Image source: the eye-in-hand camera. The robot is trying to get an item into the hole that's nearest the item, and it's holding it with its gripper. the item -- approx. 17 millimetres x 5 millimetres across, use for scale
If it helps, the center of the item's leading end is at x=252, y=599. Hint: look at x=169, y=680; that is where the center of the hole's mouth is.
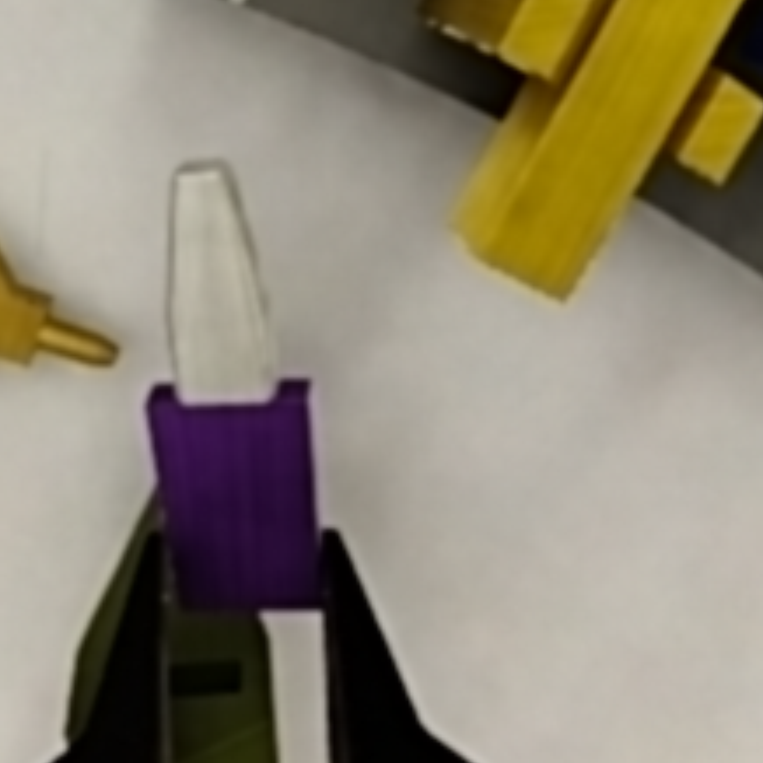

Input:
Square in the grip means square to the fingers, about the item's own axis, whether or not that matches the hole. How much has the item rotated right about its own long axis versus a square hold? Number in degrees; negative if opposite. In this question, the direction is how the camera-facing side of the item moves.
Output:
-8.5
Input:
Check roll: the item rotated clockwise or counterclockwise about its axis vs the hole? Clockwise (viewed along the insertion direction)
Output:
Clockwise
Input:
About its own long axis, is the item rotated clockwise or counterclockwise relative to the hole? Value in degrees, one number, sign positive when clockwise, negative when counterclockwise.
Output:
8.2
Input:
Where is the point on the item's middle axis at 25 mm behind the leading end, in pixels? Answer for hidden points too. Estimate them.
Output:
x=230, y=415
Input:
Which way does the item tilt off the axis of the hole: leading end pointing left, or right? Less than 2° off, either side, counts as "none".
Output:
none
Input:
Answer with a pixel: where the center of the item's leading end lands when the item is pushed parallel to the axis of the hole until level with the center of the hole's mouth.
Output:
x=258, y=670
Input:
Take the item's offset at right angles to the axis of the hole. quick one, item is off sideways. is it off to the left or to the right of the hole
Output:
to the right
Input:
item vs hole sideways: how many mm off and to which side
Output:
11.3 mm, right
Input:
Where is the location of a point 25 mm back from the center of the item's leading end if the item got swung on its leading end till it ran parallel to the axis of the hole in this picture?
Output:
x=235, y=412
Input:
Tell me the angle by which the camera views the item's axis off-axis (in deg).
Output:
50.2
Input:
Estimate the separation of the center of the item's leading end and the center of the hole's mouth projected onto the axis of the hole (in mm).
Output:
11.6
